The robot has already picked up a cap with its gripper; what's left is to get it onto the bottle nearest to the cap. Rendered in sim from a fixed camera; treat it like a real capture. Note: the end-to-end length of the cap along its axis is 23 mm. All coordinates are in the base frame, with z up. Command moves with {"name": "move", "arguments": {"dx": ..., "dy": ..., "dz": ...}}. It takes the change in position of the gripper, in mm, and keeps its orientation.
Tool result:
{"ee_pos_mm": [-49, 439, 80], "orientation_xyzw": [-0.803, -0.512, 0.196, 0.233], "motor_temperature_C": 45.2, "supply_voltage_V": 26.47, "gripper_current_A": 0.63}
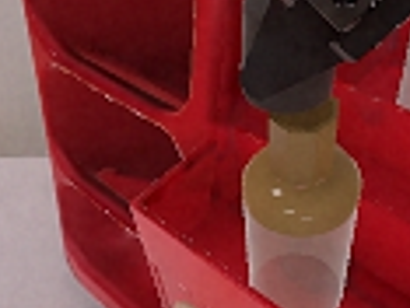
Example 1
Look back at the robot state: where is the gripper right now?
[-49, 439, 80]
